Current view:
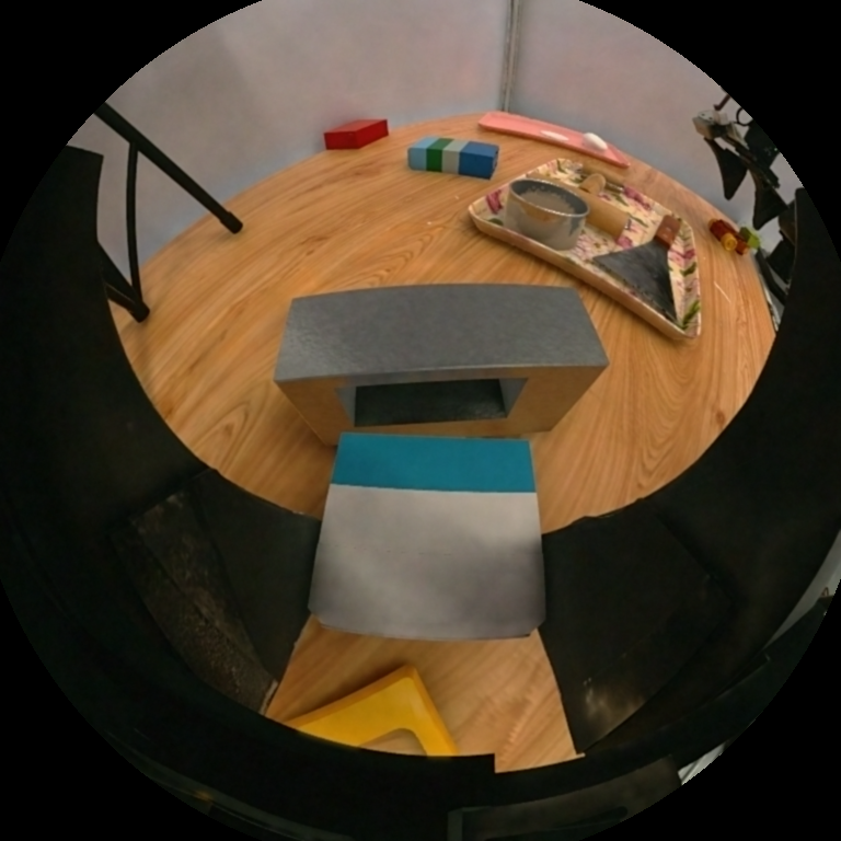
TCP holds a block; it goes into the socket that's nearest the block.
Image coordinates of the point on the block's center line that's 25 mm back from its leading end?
(431, 525)
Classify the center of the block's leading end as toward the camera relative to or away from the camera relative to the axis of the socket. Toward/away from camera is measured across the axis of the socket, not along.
away
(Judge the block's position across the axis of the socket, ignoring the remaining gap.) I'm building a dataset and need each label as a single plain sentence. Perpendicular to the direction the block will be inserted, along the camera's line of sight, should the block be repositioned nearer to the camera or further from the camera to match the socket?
It should be repositioned nearer to the camera.
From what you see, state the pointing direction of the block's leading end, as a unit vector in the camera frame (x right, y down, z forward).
[0.06, -0.81, 0.59]
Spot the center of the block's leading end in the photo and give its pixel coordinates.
(434, 460)
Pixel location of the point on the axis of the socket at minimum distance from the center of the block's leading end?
(436, 454)
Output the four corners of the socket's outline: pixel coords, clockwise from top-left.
(333, 388), (529, 377), (506, 418), (354, 427)
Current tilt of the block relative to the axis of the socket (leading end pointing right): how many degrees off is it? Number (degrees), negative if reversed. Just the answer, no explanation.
6
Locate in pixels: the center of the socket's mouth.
(432, 404)
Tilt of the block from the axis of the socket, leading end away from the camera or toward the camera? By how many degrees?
12° away
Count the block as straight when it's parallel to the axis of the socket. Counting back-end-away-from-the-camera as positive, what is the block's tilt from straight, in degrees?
-12 degrees
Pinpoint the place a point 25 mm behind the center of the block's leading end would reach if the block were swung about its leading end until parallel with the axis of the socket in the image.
(439, 527)
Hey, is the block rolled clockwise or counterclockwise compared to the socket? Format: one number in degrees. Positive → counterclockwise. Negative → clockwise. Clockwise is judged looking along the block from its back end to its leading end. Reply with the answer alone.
0
